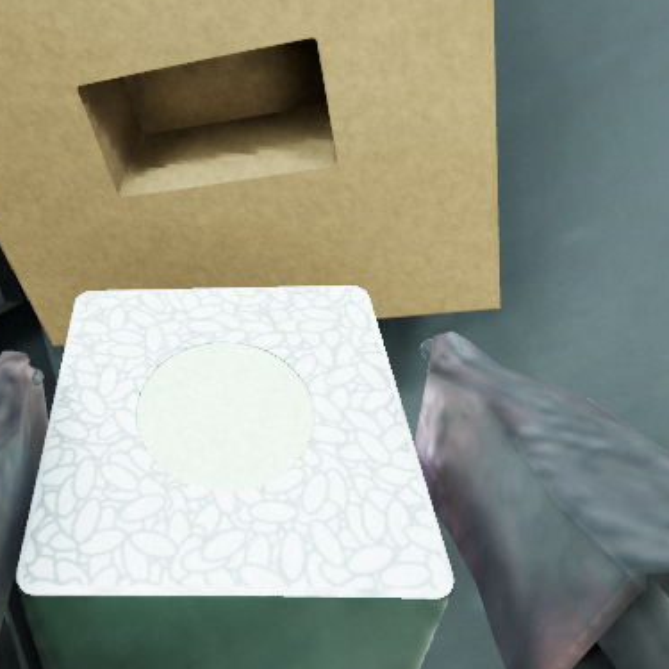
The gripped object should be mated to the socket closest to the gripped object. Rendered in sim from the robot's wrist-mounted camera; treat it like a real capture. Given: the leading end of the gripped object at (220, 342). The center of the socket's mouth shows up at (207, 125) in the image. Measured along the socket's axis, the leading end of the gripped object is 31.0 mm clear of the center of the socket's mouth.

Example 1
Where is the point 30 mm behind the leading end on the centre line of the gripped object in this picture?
(228, 568)
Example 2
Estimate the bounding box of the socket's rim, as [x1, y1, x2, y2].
[75, 36, 338, 198]
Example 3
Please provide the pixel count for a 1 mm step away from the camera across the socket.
5.5
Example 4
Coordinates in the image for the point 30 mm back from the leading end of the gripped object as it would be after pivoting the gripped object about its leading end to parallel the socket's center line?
(190, 562)
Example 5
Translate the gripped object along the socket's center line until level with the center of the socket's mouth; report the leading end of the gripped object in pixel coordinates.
(239, 208)
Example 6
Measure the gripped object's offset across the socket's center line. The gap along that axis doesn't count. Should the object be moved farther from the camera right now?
No
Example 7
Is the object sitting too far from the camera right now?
Yes
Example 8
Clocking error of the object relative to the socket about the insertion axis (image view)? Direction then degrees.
CW 13 deg
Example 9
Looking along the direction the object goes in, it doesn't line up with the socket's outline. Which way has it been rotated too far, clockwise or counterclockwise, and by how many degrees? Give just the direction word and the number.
clockwise 13
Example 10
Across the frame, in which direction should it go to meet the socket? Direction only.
left
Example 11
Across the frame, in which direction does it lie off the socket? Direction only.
right
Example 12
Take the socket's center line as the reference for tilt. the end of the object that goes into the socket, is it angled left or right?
left
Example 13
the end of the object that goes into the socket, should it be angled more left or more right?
right
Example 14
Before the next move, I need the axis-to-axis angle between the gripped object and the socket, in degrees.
7°
